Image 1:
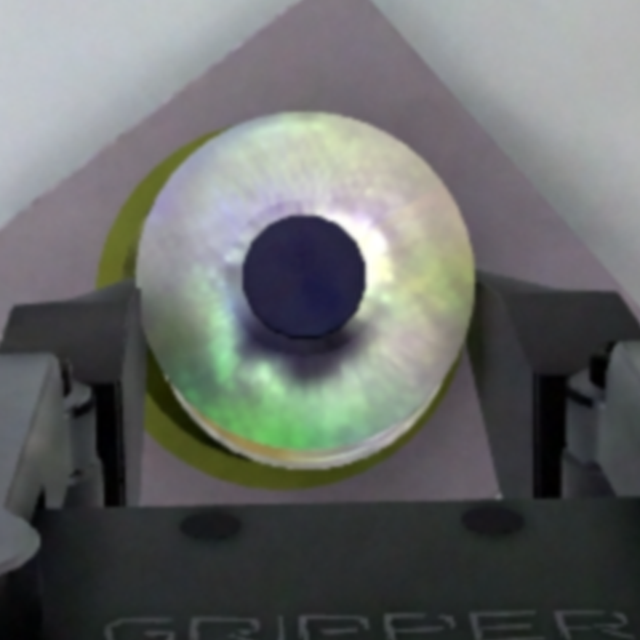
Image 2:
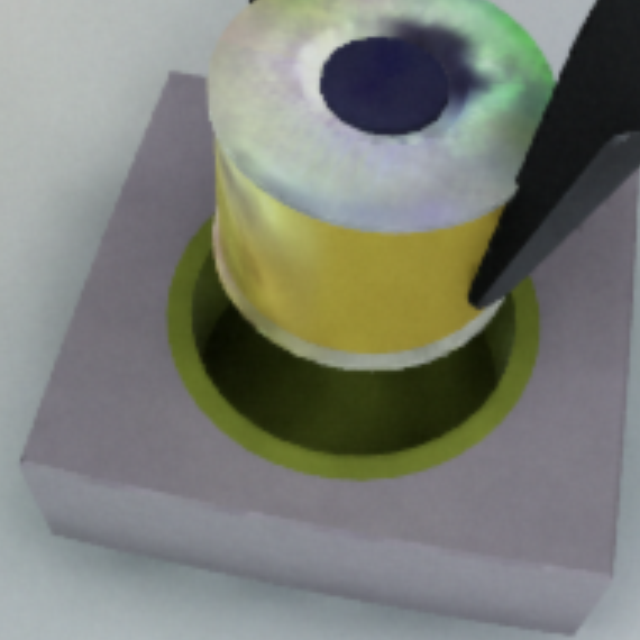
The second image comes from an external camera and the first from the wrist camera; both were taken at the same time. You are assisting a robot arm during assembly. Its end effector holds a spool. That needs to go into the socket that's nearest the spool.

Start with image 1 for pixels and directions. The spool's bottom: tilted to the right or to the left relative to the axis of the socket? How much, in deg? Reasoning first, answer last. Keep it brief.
Bottom at (303, 315)
20 mm back along its center line: (303, 288)
If it were straight, that would be at (305, 284)
The difference has a component of 1.4 px to the left
At about 8.75 px/mm, that's 1.4 / 8.75 = 0.2 mm
Its back end leans asin(0.2 / 20) = 1° that way, so its bottom points to the right
=> 1° right

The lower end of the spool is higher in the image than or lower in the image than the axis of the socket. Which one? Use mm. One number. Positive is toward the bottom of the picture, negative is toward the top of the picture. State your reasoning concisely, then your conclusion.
Bottom at (303, 315), socket at (280, 298)
Gap along the axis ≈ 8.5 mm
Pushed straight in, it lands at (303, 326)
Its miss has a component of 28.3 px toward the bottom of the picture
Scale that way ≈ 7.75 px/mm
Offset = 28.3 / 7.75 = 3.7 mm
=> 3.7

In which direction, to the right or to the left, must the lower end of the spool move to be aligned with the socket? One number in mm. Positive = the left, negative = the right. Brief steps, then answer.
Bottom at (303, 315), socket at (280, 298)
Gap along the axis ≈ 8.5 mm
Pushed straight in, it lands at (303, 326)
Its miss has a component of 22.2 px to the right
Scale that way ≈ 7.79 px/mm
Offset = 22.2 / 7.79 = 2.8 mm
=> 2.8

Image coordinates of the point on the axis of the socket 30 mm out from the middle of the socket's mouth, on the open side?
(279, 250)

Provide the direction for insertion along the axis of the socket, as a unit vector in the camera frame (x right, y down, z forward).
[0.06, 0.33, 0.94]

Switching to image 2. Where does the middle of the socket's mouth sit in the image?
(354, 308)

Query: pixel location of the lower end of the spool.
(364, 241)

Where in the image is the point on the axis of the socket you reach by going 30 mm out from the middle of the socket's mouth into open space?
(367, 157)

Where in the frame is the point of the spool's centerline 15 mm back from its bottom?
(374, 162)

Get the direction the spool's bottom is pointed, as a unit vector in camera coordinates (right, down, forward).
[-0.14, 0.60, 0.79]

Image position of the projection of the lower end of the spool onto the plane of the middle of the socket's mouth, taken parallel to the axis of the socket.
(361, 279)

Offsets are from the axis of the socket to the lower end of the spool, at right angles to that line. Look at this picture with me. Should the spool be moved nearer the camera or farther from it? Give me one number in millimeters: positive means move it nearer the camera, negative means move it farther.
+4.6 mm

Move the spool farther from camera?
No
